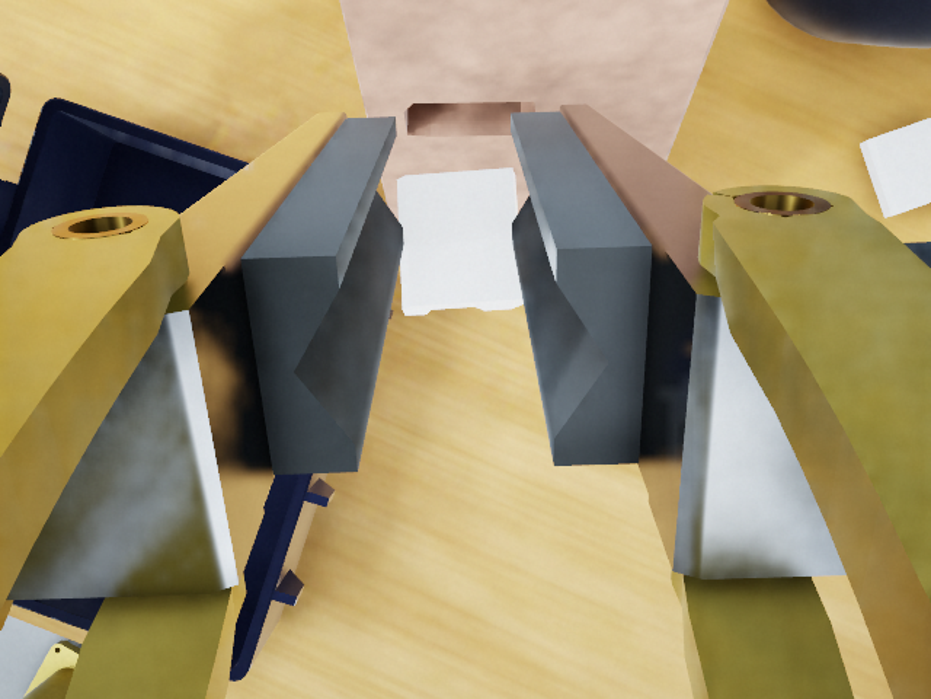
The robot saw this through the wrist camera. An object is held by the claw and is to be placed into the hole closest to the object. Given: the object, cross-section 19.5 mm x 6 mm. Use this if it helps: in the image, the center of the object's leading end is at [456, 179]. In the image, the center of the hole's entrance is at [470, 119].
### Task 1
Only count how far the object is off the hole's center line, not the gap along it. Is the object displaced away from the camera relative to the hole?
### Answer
No
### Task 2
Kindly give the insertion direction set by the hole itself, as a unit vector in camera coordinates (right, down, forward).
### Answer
[0.00, -0.95, 0.31]
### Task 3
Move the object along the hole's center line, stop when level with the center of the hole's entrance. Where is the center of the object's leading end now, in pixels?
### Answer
[456, 84]
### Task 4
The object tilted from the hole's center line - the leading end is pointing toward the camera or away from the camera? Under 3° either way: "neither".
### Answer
Toward
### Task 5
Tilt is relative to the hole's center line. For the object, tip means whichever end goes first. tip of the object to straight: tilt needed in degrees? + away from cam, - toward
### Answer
+7°
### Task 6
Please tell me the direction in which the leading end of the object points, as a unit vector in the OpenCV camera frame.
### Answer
[-0.06, -0.98, 0.20]
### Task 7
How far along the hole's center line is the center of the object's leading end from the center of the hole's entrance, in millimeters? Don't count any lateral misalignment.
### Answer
18 mm
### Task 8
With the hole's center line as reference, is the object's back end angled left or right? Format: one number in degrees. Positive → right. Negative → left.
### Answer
3
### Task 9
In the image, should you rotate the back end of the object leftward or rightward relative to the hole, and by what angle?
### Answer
Leftward, 3°
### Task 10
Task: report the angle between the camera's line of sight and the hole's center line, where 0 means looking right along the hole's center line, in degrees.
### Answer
56
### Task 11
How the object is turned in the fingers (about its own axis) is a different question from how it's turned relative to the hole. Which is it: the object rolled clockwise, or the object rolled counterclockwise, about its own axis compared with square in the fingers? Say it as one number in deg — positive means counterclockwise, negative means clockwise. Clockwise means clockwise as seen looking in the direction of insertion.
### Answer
2
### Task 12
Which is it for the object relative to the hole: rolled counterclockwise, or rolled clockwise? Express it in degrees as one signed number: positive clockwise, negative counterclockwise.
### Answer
-2
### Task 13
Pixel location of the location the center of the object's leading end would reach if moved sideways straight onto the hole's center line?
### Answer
[470, 209]
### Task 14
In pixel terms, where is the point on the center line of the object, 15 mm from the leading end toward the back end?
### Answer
[461, 265]
